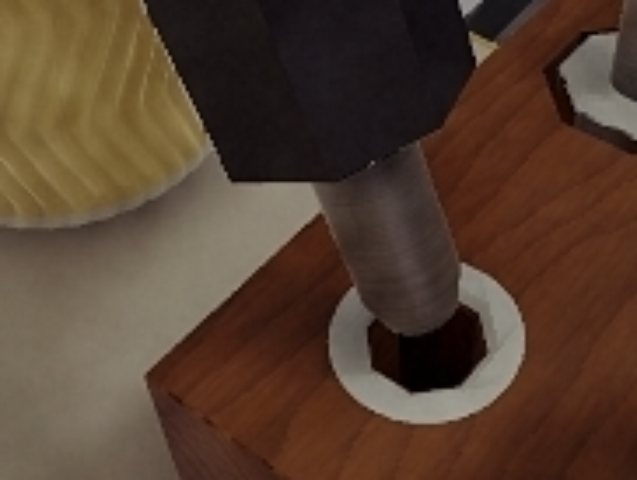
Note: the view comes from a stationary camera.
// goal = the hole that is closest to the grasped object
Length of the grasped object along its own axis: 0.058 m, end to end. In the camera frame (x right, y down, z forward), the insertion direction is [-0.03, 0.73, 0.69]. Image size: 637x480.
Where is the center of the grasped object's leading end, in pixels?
(421, 308)

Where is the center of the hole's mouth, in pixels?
(426, 334)

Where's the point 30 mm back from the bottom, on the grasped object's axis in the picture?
(317, 41)

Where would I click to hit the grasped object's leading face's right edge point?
(463, 299)

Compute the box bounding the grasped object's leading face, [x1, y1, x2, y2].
[381, 278, 463, 340]

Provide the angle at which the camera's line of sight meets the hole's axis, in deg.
35°

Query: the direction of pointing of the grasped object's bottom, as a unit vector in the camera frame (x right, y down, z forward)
[0.26, 0.81, 0.52]

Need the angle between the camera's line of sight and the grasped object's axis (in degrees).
49°

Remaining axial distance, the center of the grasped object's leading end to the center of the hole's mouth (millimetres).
7 mm

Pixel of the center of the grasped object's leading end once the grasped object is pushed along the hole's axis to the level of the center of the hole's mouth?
(422, 349)

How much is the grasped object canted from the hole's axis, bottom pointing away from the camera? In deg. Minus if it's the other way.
-11

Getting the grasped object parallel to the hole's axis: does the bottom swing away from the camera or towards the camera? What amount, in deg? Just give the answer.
away, 11°

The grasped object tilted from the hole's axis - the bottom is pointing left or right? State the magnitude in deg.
right, 16°

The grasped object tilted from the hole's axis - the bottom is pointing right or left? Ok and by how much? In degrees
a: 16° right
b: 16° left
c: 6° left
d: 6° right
a

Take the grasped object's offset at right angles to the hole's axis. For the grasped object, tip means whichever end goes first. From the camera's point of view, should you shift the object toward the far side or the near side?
The far side

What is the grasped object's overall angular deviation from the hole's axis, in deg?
19°
